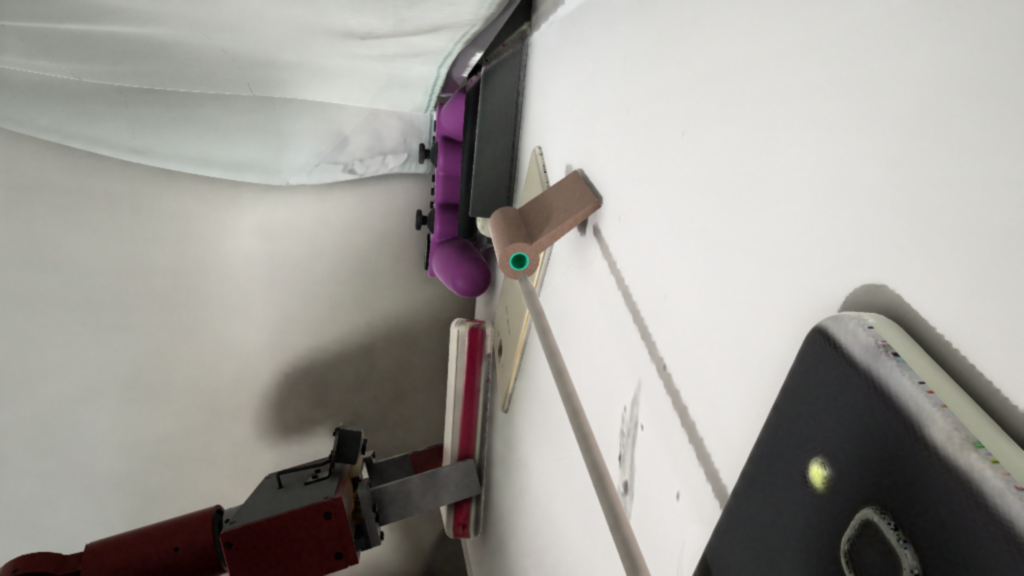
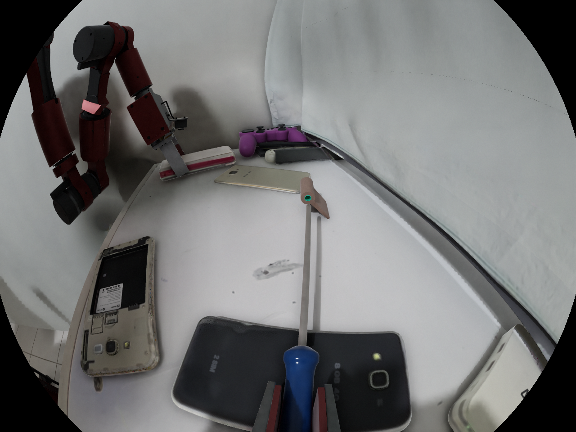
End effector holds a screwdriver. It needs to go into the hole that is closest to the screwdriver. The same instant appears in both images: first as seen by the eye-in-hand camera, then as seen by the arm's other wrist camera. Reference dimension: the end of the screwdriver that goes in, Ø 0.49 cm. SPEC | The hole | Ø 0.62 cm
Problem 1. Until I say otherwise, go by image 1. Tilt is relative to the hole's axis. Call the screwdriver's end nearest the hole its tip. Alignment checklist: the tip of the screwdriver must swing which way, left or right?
right
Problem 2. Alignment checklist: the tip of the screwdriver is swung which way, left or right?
left
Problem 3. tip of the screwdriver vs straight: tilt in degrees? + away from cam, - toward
-4°
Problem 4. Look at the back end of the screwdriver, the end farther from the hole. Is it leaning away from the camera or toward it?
Away
